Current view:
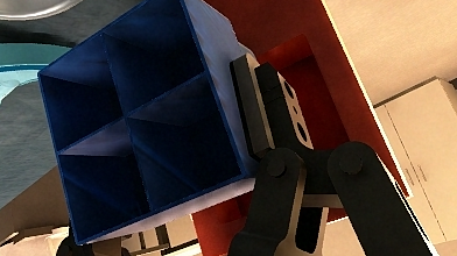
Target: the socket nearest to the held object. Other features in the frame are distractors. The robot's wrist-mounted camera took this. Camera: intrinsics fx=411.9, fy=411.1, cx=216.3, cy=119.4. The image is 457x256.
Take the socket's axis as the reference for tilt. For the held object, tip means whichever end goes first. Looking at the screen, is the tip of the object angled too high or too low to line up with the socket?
Too high

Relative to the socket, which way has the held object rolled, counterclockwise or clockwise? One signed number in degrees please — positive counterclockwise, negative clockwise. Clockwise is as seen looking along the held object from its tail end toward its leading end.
0

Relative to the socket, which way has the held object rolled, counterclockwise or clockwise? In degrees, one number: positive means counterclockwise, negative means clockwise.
0

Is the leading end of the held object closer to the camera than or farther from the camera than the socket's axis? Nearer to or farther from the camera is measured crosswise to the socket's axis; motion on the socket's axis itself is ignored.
farther

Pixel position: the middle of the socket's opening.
(261, 129)

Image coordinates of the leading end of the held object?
(213, 131)

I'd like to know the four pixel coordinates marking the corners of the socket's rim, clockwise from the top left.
(181, 94), (304, 32), (364, 174), (219, 225)

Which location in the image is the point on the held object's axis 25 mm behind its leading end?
(183, 126)

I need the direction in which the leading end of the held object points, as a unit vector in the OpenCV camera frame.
[0.45, 0.10, 0.88]

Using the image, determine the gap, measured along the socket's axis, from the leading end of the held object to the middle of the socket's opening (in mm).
7.6

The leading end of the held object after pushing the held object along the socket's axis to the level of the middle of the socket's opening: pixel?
(220, 133)
